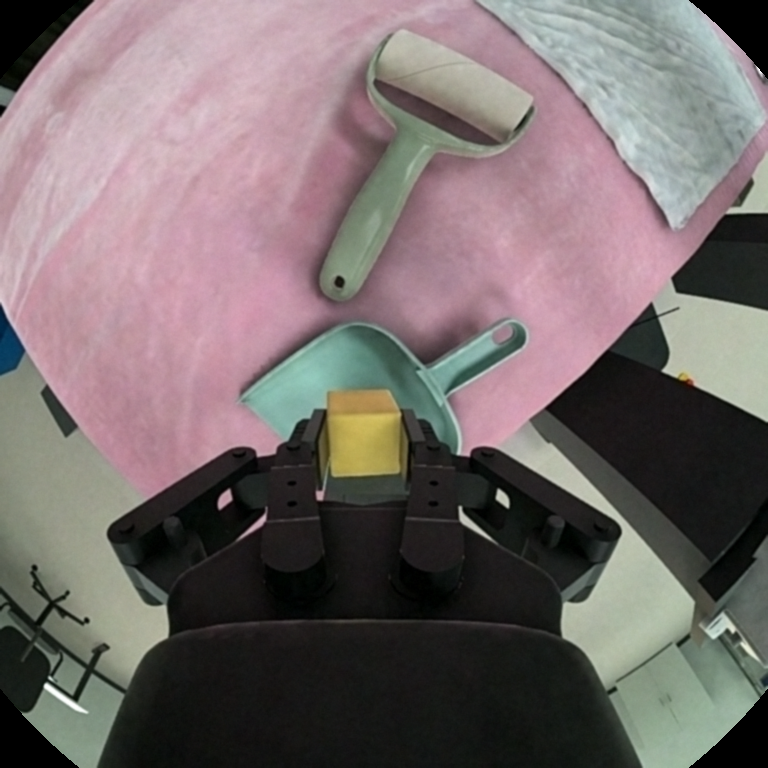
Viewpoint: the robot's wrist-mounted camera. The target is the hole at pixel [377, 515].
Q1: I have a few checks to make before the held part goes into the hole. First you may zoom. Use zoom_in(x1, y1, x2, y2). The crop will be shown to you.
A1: zoom_in(250, 380, 480, 610)
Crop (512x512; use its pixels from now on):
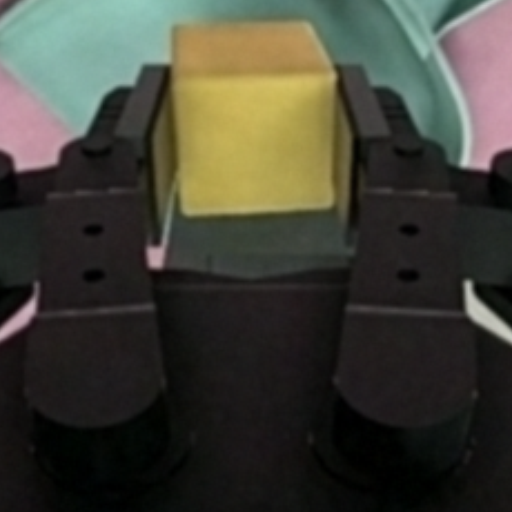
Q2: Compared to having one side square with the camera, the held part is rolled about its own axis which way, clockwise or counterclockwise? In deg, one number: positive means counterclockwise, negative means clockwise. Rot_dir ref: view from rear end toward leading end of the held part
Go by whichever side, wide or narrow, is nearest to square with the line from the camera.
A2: 5
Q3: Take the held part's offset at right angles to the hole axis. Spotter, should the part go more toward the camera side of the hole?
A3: Yes
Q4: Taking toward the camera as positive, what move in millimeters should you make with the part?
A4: 21.0 mm
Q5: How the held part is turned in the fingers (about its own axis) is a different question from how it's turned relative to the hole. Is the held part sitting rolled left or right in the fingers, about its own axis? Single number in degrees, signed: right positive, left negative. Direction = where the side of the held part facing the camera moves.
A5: 6
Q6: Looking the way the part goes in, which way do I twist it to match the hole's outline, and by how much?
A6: Clockwise, 6°
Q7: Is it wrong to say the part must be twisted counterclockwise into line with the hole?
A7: Yes
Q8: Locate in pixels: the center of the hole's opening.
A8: [284, 301]
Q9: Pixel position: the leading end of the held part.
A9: [250, 176]
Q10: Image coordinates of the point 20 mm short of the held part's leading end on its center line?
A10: [249, 95]
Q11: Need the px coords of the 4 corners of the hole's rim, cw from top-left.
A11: [207, 253], [354, 251], [375, 355], [199, 358]
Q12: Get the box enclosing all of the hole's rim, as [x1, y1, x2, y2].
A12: [199, 251, 375, 358]
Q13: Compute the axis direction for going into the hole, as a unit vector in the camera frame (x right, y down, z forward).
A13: [-0.02, 0.95, 0.30]
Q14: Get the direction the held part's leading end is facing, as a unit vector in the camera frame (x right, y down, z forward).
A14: [-0.02, 0.95, 0.30]
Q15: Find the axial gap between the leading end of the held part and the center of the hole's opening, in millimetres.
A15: 19.2 mm
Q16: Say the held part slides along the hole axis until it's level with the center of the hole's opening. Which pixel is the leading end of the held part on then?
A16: [251, 244]
